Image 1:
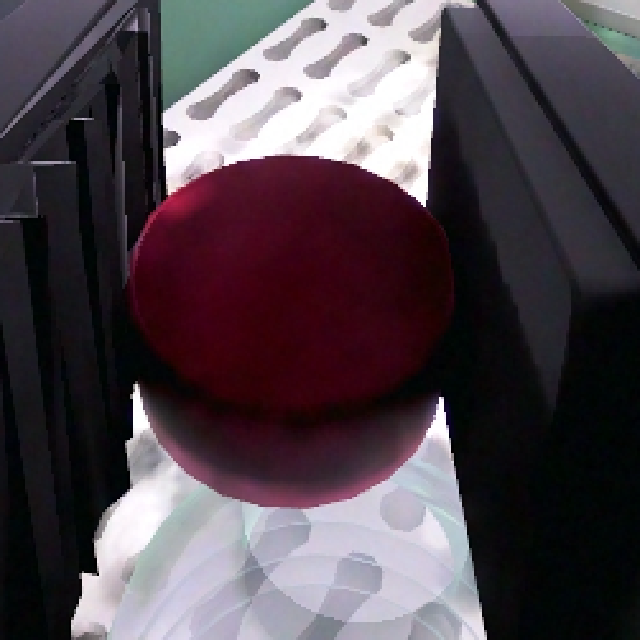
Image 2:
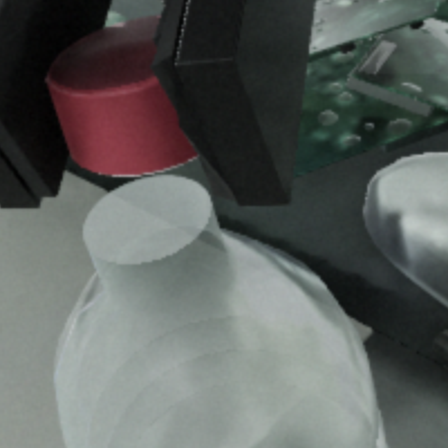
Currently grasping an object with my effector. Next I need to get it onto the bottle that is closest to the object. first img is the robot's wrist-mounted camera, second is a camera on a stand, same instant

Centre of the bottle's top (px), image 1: (357, 505)
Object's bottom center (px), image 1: (290, 369)
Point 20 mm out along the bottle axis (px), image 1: (373, 377)
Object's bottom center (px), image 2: (151, 132)
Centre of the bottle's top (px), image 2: (145, 217)
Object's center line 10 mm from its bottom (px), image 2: (135, 74)
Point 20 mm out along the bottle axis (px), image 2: (110, 119)
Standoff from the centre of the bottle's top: 18 mm
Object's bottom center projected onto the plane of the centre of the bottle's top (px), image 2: (182, 224)
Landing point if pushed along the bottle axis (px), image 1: (287, 486)

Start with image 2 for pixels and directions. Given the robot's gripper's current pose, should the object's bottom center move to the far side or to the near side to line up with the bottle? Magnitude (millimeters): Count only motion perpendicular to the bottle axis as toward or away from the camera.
Far side, 5 mm

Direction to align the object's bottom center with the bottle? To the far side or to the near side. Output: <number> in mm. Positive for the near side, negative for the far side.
-5

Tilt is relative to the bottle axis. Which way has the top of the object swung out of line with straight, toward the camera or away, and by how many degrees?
Away from the camera, 4.5°

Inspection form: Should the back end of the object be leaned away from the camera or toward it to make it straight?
The back end should be leaned 4.5° toward the camera.

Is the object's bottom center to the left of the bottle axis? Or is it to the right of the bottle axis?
Right
